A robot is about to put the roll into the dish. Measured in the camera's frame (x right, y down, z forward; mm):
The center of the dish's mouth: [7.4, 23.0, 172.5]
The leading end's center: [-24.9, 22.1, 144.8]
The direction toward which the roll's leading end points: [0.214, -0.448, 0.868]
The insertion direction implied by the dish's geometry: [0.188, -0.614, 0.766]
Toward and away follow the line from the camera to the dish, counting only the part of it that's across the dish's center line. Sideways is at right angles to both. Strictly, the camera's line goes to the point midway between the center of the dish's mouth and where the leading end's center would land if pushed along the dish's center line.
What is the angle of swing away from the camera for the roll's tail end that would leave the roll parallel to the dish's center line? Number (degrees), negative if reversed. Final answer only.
10

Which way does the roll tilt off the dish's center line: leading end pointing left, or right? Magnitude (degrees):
right, 4°

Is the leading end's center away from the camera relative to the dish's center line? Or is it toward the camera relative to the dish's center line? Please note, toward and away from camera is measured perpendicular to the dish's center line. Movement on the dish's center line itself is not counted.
toward

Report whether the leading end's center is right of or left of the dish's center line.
left
